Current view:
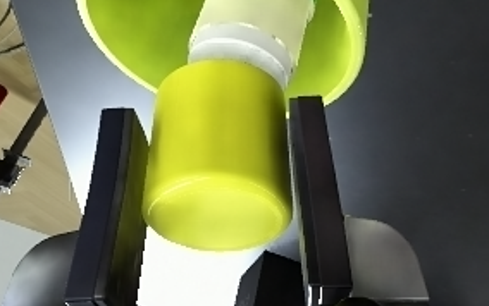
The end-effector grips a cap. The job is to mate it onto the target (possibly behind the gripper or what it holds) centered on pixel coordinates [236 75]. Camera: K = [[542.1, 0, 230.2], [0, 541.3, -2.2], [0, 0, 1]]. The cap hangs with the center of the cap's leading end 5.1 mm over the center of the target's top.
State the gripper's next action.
Swing the cap's back end 13° to the left and 7° away from the viewer, pivoting on its leading end. Move the cap 2 mm to the right and 5 mm toward the viewer. Then push it straight on.
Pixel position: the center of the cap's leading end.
(220, 102)
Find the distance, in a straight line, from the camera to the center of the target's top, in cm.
13.0 cm
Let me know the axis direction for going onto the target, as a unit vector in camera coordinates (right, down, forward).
[0.25, -0.69, 0.68]
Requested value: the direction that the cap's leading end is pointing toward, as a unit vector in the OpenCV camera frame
[0.01, -0.65, 0.76]
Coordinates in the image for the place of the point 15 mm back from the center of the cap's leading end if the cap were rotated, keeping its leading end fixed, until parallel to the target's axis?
(202, 158)
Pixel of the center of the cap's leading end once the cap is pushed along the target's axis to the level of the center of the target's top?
(226, 85)
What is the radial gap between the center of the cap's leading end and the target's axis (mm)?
6
